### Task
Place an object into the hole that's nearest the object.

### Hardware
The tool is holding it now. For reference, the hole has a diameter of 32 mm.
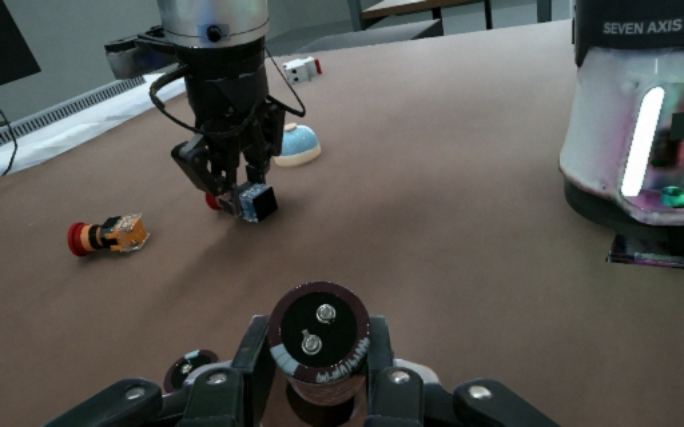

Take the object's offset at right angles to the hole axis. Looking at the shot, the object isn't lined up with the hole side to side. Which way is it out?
Left

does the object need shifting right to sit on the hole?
yes

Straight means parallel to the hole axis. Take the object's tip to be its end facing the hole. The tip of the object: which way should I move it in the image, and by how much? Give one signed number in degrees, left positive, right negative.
8°

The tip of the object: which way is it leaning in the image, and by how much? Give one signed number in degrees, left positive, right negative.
-8°

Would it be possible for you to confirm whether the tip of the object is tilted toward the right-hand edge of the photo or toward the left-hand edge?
It is tilted toward the right-hand edge.

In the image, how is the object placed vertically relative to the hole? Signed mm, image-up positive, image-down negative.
+4.2 mm

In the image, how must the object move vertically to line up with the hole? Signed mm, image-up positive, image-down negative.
-4.2 mm
